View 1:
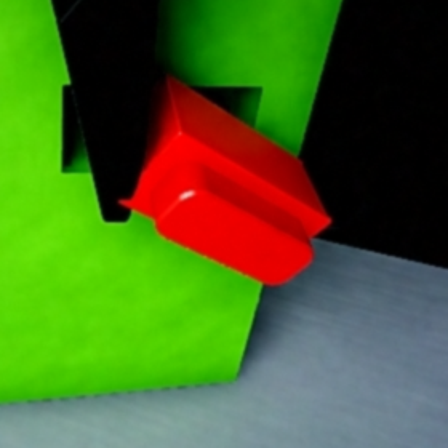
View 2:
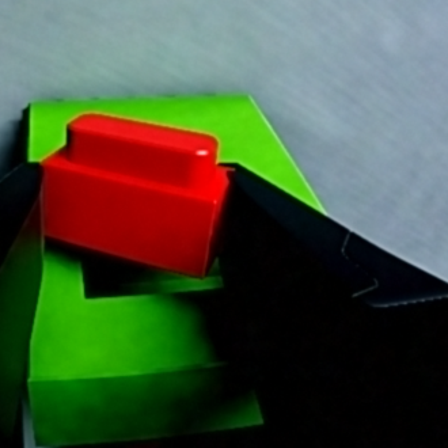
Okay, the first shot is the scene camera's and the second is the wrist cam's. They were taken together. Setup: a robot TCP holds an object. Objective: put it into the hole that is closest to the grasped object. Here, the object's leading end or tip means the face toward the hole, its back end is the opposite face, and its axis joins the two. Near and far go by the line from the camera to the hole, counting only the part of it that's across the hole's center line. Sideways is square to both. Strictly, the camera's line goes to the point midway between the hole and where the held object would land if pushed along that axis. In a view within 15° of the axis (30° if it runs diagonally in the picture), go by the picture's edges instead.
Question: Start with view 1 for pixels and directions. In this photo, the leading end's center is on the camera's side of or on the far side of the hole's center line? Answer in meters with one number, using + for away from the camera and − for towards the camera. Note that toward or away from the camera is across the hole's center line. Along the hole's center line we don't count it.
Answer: 0.005
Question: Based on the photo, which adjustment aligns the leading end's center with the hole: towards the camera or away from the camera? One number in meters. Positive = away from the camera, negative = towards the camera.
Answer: -0.005
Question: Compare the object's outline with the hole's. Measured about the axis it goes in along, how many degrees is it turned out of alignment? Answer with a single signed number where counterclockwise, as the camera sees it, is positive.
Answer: -31 degrees
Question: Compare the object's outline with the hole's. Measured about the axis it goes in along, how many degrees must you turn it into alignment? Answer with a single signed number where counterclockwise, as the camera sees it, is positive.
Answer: +31 degrees
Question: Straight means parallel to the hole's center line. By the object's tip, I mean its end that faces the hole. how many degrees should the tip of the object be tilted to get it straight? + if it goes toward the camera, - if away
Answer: -7°
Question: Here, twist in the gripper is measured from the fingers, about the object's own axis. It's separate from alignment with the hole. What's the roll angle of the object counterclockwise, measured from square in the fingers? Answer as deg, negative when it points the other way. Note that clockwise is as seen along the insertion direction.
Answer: -28
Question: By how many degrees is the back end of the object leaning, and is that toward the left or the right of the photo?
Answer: 7°, toward the left.
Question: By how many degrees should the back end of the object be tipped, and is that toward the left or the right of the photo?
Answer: 7°, toward the right.
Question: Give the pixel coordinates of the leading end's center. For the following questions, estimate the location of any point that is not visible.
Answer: [211, 151]
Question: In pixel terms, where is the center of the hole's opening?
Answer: [161, 131]
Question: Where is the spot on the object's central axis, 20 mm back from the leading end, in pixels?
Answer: [239, 235]
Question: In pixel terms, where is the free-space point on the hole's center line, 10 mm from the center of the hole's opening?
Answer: [174, 158]
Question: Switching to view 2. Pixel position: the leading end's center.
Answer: [132, 239]
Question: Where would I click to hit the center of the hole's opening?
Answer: [169, 262]
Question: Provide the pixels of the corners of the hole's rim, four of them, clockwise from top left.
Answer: [79, 240], [241, 229], [265, 283], [85, 298]
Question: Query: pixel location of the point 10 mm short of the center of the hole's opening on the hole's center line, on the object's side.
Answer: [174, 223]
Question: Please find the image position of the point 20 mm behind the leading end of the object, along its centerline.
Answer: [138, 140]
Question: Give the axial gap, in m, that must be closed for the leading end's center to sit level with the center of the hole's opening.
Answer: 0.006 m
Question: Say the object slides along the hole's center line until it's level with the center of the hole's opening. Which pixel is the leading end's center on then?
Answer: [130, 262]
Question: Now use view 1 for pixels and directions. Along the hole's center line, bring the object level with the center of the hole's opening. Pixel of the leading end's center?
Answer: [201, 135]
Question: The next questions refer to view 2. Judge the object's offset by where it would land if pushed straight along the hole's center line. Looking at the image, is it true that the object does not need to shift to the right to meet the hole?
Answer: No
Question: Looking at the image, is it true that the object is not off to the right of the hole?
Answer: Yes
